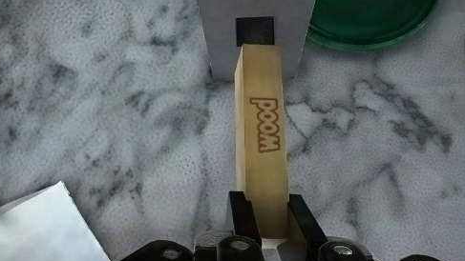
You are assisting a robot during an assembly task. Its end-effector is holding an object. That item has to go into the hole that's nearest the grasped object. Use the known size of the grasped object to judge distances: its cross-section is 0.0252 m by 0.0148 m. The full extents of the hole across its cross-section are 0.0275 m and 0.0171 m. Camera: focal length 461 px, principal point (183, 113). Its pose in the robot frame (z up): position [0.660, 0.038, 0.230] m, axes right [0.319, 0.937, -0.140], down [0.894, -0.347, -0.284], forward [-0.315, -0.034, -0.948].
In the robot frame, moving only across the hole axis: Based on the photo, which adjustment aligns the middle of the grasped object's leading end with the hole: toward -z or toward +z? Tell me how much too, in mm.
+z, 0.6 mm
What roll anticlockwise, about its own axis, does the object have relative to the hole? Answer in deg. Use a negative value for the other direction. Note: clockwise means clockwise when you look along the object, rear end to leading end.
-9
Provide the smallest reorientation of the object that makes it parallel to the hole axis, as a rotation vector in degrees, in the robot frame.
[2, 6, -1]
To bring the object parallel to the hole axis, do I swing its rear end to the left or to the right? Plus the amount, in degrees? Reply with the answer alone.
left, 1°
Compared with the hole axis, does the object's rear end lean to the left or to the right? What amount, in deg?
right, 1°
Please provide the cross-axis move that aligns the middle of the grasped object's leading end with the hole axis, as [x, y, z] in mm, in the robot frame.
[0.1, 0.2, 0.6]
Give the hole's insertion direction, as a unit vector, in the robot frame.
[-0.94, 0.35, 0.00]
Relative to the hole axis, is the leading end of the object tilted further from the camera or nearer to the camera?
further
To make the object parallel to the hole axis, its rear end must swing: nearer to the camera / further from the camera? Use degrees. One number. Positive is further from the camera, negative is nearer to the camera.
7
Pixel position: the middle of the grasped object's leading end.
(255, 60)
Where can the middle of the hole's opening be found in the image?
(255, 32)
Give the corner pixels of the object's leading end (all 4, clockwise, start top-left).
(242, 43), (280, 44), (267, 74), (234, 73)
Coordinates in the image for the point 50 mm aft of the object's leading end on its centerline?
(260, 176)
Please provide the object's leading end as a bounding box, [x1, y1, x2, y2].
[234, 43, 280, 74]
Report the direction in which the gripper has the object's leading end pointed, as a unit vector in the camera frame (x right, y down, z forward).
[0.03, -0.92, 0.40]
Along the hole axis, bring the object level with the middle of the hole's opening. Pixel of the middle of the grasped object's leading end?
(255, 33)
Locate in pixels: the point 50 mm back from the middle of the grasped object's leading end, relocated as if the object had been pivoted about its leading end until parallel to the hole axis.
(258, 179)
